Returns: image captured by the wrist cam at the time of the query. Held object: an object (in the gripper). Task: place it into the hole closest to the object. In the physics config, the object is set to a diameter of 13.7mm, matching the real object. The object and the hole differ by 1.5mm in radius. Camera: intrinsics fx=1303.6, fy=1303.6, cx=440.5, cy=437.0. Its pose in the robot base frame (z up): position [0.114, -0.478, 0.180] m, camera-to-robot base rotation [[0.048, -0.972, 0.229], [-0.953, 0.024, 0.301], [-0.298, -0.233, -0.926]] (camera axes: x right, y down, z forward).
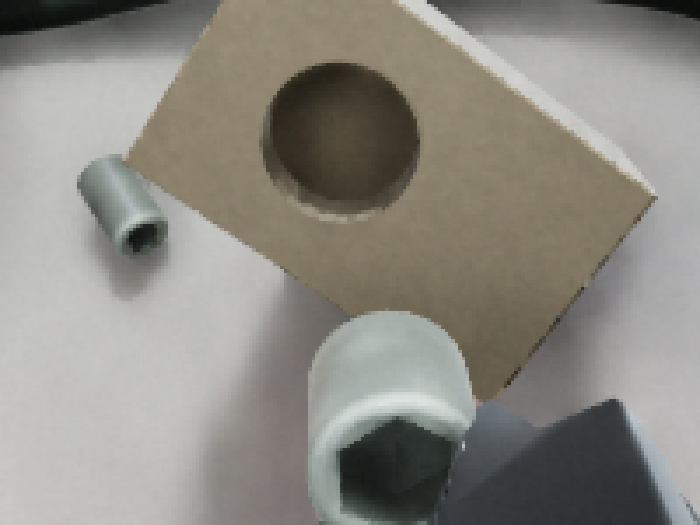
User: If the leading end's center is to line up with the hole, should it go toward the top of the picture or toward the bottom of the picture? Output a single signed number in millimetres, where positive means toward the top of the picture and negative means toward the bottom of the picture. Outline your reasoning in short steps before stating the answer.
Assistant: Leading end at (388, 381), hole at (340, 144)
Gap along the axis ≈ 33.0 mm
Pushed straight in, it lands at (392, 277)
Its miss has a component of 133.5 px toward the bottom of the picture
Scale that way ≈ 9.17 px/mm
Offset = 133.5 / 9.17 = 14.6 mm
Final answer: +14.6
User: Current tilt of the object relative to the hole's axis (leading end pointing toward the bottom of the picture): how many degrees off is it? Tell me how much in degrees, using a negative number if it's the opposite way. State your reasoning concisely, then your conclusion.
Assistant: Leading end at (388, 381)
10 mm back along its center line: (394, 434)
If it were straight, that would be at (386, 425)
The difference has a component of 9.5 px toward the bottom of the picture
At about 11.57 px/mm, that's 9.5 / 11.57 = 0.8 mm
Its tail end leans asin(0.8 / 10) = 5° that way, so its leading end points toward the top of the picture
Final answer: -5
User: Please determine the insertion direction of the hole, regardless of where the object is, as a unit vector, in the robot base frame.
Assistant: [0.59, 0.29, -0.76]
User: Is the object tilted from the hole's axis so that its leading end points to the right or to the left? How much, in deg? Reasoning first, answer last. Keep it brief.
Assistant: Leading end at (388, 381)
10 mm back along its center line: (394, 434)
If it were straight, that would be at (386, 425)
The difference has a component of 7.8 px to the right
At about 12.53 px/mm, that's 7.8 / 12.53 = 0.6 mm
Its tail end leans asin(0.6 / 10) = 3° that way, so its leading end points to the left
Final answer: 3 degrees left
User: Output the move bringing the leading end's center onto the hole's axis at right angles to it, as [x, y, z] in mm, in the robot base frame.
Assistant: [11.4, 3.0, 10.0]
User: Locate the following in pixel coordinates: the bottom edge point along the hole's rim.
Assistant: (342, 222)
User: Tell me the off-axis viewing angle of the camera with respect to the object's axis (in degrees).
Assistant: 25
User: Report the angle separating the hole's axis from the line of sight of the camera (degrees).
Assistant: 11
